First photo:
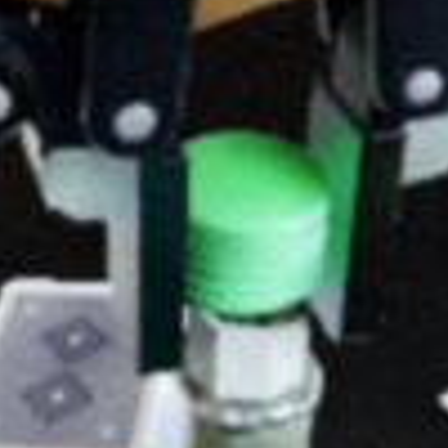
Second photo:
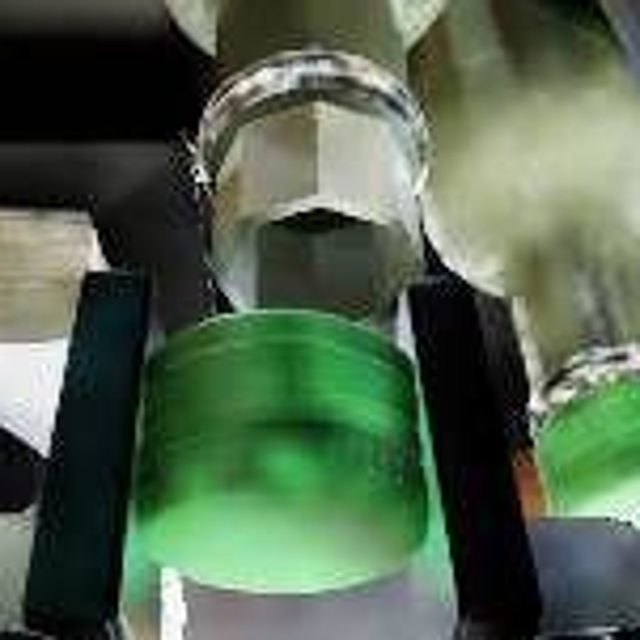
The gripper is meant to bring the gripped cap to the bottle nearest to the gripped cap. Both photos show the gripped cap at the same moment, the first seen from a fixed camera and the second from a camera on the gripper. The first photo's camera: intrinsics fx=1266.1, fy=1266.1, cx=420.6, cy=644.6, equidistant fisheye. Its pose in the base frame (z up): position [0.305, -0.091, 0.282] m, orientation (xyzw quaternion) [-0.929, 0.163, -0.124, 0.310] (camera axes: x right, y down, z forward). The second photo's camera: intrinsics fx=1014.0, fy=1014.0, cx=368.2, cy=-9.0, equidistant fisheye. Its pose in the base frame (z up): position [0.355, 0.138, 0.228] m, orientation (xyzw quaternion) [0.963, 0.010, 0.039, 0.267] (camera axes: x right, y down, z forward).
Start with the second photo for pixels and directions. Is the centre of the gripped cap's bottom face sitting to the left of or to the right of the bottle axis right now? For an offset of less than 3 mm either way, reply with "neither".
Left
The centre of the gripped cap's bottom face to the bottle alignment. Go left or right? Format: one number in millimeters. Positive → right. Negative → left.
+4.0
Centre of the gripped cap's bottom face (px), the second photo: (279, 379)
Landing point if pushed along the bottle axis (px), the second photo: (278, 303)
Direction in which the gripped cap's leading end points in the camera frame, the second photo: [-0.06, -0.59, 0.81]
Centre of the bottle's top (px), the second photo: (319, 272)
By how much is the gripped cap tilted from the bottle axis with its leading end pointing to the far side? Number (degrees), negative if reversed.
-5
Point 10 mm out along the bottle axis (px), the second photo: (323, 353)
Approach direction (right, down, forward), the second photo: [-0.07, -0.51, 0.85]
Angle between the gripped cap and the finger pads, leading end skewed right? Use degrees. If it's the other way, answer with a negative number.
0
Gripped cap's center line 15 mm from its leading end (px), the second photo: (281, 525)
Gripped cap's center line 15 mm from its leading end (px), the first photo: (242, 187)
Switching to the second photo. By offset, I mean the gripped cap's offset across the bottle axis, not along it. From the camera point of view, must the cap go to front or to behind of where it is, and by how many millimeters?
To front, 4.5 mm
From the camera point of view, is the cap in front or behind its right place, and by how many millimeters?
Behind, 4.5 mm
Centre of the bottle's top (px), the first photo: (250, 294)
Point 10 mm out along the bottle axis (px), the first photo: (253, 243)
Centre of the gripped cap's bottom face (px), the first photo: (236, 265)
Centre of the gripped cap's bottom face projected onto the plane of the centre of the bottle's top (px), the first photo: (234, 315)
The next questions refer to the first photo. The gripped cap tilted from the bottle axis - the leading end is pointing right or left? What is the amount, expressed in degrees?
Left, 1°
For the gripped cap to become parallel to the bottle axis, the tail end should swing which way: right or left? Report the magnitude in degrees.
Left, 1°
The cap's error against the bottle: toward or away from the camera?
Toward
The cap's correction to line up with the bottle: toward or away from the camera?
Away
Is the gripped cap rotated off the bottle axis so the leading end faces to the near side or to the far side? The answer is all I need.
Far side
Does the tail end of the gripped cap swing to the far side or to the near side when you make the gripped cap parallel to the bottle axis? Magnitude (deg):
Far side, 5°
